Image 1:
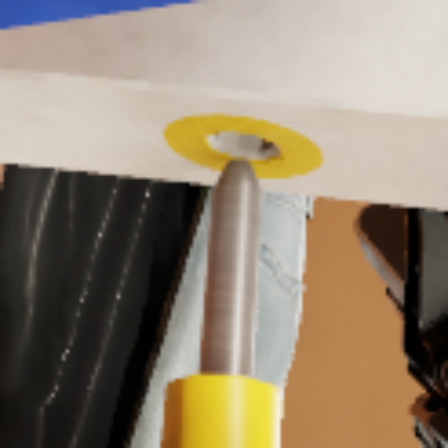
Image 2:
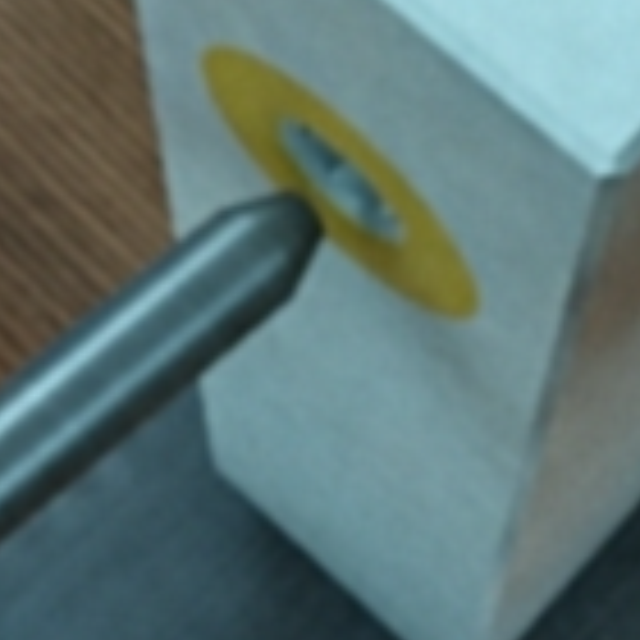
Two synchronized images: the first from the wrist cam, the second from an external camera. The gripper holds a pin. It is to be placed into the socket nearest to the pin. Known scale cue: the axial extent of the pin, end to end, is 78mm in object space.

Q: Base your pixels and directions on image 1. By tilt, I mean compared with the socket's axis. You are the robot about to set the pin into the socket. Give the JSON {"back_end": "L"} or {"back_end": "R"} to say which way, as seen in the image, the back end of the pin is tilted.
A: {"back_end": "R"}
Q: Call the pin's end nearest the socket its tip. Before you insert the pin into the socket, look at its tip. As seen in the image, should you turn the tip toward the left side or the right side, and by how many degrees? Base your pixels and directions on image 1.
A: The right side, 5 degrees
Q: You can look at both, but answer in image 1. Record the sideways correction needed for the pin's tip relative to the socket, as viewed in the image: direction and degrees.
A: Right, 5°
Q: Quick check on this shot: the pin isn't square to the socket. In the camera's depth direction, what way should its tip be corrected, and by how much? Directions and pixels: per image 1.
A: Toward the camera, 6°
